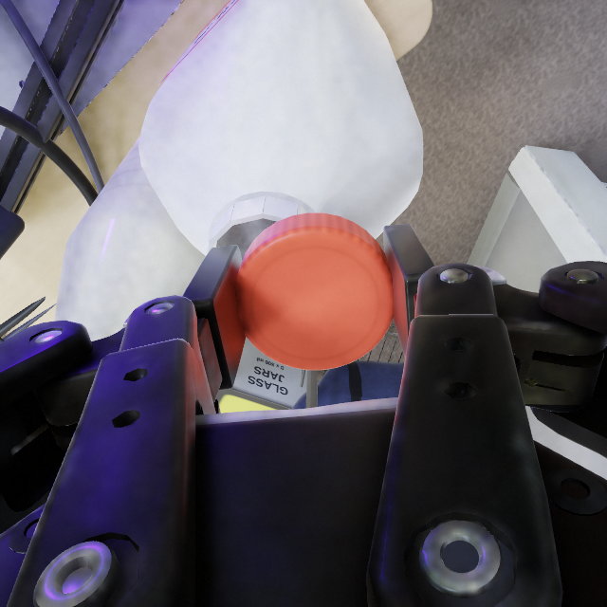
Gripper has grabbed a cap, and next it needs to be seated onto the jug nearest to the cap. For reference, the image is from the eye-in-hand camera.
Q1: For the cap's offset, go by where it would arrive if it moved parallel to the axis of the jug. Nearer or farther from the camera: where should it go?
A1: farther

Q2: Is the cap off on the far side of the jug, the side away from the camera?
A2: No

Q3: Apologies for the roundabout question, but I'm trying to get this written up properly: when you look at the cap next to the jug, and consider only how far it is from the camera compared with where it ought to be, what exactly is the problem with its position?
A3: It's too close to the camera

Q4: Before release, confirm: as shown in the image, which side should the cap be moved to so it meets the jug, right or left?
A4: Left

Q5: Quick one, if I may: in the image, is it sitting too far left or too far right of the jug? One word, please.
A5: right

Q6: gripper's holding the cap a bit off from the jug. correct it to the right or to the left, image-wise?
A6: to the left

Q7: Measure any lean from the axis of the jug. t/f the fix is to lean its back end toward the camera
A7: false
